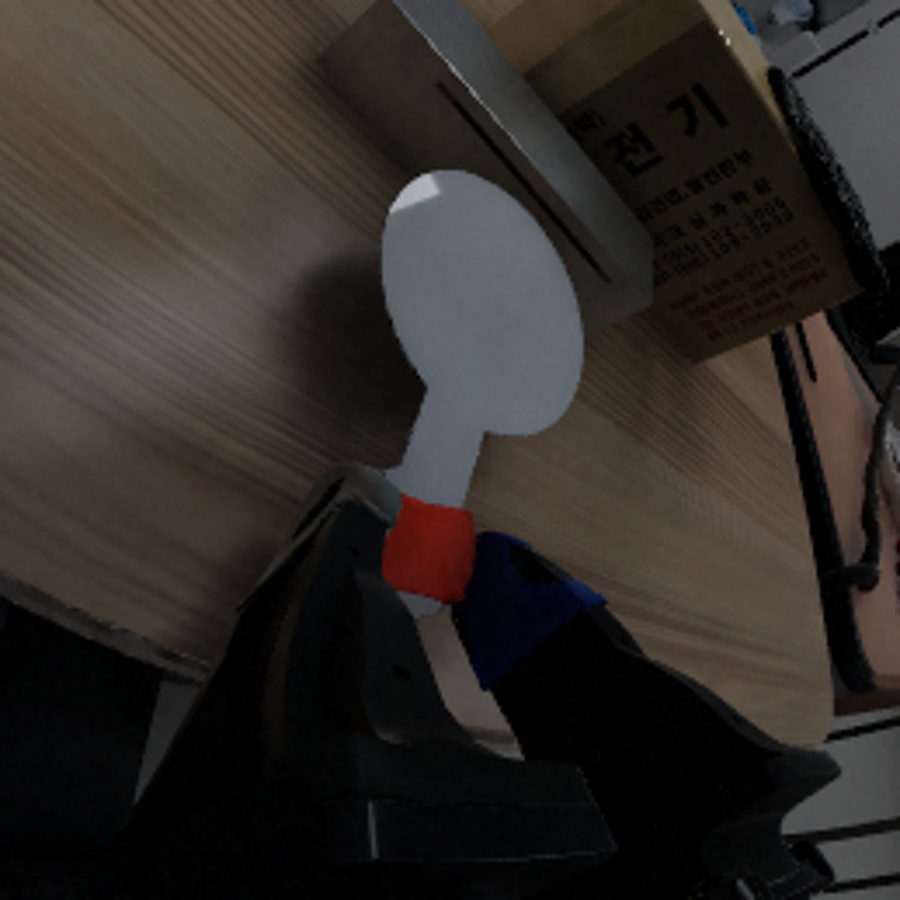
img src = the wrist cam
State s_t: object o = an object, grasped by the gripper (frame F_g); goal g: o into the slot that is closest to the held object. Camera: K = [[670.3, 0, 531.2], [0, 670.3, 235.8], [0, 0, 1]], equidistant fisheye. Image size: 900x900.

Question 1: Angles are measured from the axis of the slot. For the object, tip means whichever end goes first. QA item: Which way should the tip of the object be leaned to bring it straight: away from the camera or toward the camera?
The tip should be leaned 9° away from the camera.

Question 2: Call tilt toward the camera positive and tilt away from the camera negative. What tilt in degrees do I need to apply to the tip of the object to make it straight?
-9°

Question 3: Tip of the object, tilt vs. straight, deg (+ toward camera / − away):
9°

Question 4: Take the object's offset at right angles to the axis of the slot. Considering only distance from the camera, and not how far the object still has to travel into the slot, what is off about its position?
It is too close to the camera

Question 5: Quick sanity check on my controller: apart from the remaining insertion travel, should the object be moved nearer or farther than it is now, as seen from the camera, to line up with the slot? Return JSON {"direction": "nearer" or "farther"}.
{"direction": "farther"}

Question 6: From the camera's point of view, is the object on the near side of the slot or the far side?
The near side.
